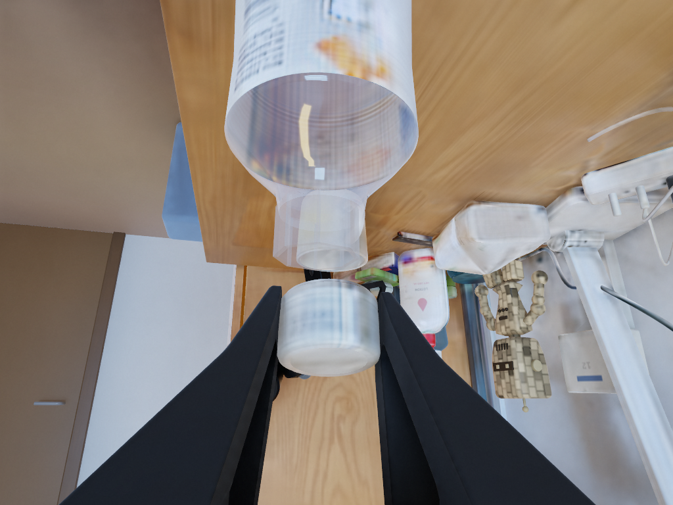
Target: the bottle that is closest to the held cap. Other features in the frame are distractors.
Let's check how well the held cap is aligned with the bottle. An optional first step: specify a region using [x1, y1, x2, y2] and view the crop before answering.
[230, 180, 450, 400]
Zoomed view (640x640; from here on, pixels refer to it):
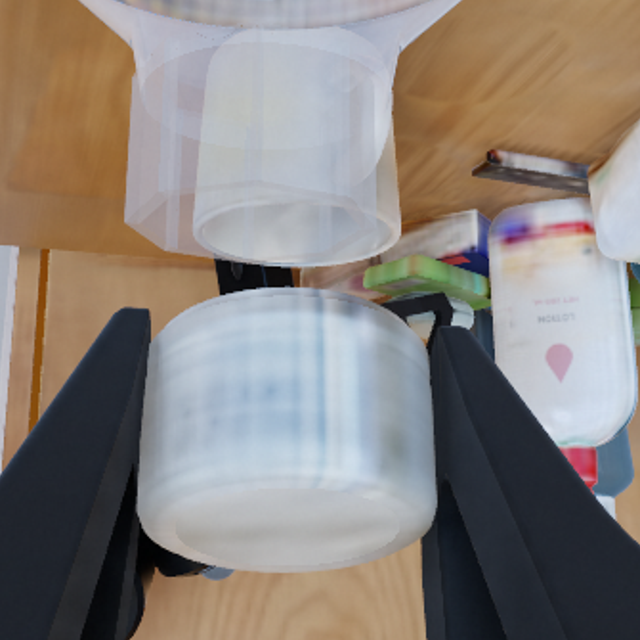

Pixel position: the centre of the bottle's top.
[251, 226]

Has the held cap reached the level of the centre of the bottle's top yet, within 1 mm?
No

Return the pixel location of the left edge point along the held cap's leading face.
[156, 349]

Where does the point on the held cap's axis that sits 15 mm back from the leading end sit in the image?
[287, 486]

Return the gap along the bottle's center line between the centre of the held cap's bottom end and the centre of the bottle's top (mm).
8.8 mm

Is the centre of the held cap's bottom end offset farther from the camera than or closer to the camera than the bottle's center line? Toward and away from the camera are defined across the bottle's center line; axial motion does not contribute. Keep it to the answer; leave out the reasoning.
Farther

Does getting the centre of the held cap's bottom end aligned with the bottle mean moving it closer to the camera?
Yes

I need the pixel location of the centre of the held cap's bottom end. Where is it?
[286, 349]

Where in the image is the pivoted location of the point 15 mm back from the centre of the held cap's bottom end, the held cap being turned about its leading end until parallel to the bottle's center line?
[285, 496]

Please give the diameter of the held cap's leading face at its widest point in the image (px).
260 px

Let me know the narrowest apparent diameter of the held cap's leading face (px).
123 px

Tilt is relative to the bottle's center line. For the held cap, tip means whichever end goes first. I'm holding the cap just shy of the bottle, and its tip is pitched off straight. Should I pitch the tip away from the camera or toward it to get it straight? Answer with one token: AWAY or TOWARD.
TOWARD

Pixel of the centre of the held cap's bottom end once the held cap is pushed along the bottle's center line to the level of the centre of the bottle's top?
[287, 268]

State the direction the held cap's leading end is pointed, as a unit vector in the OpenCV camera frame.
[-0.02, -0.82, 0.57]

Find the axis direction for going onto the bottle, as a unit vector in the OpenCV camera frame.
[0.00, -0.94, 0.34]

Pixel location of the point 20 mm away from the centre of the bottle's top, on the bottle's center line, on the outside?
[247, 436]

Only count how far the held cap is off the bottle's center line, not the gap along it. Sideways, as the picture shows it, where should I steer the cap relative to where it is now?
Further left

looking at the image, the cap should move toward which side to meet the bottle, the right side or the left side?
the left side

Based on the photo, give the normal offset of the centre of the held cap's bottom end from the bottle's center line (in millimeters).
14.2 mm
